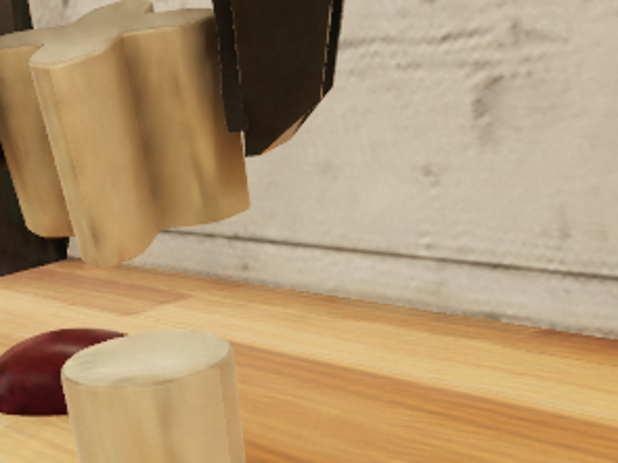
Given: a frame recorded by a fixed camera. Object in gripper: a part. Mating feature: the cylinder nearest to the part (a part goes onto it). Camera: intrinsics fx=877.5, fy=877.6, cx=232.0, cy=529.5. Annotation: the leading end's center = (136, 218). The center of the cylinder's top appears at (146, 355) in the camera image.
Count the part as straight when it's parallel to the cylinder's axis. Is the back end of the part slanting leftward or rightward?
It slants leftward.
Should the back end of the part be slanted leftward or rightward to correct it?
It should be slanted rightward.
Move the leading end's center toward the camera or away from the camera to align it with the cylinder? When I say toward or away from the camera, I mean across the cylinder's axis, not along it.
Away
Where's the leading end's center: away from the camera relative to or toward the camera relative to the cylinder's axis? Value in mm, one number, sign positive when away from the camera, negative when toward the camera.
-9.8
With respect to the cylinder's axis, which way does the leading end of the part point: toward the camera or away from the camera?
Away
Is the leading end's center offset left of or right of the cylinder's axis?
Right
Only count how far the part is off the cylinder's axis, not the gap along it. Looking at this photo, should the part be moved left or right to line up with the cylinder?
It should be moved left.
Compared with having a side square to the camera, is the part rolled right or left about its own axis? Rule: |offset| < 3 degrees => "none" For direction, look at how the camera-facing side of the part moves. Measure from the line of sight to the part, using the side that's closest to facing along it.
Right
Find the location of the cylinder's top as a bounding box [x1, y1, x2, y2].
[59, 328, 232, 386]
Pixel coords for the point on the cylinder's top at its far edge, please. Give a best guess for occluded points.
(142, 331)
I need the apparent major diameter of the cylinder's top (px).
174 px
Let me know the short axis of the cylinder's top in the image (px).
52 px
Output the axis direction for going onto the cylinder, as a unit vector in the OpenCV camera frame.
[0.11, 0.87, 0.48]
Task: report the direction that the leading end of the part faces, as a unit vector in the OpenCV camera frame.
[0.14, 0.75, 0.65]
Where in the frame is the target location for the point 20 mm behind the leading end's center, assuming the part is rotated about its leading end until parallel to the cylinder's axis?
(112, 61)
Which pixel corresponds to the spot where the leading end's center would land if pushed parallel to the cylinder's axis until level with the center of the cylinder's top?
(160, 371)
